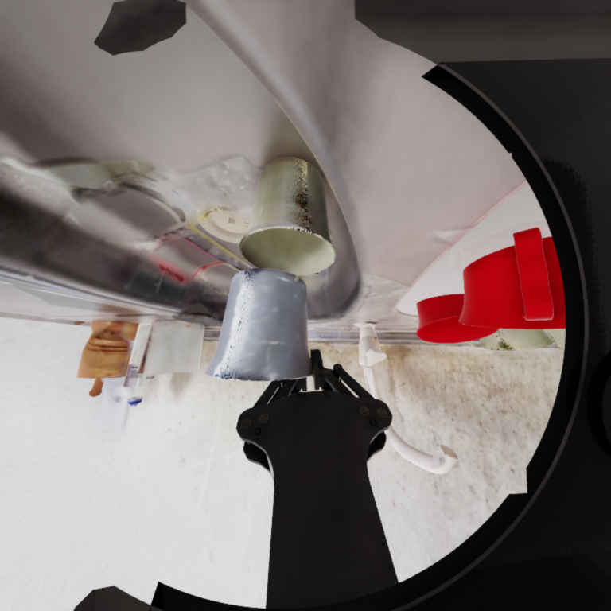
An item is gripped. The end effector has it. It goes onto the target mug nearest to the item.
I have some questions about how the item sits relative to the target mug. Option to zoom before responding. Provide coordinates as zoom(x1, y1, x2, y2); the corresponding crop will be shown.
zoom(130, 180, 340, 390)
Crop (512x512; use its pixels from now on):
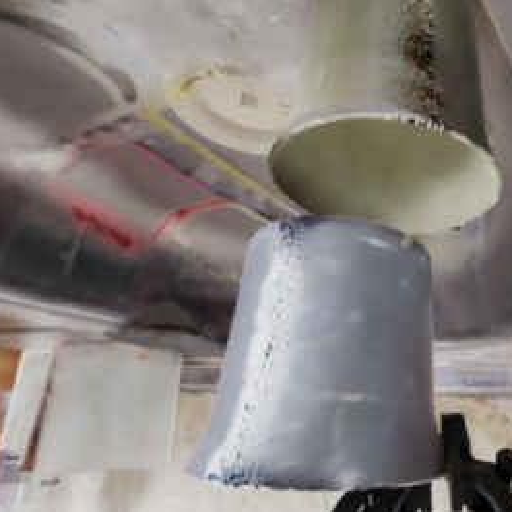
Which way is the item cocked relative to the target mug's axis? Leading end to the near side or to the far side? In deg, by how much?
near side, 1.9°
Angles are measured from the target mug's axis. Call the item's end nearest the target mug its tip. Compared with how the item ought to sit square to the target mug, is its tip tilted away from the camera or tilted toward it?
Toward it
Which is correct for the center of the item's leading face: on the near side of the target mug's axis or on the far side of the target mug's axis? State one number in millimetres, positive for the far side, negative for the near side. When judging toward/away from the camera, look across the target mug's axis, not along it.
11.2
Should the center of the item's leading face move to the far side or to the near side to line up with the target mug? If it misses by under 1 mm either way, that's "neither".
near side
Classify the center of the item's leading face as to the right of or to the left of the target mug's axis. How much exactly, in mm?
left, 15.0 mm
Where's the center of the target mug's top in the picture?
[387, 189]
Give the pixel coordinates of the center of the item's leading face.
[344, 243]
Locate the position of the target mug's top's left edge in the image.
[268, 176]
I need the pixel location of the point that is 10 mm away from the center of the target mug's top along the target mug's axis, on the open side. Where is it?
[386, 213]
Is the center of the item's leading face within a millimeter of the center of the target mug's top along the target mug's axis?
no
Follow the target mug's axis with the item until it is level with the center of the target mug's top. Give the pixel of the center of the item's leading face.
[348, 199]
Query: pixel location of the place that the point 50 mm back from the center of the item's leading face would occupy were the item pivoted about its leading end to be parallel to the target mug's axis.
[334, 369]
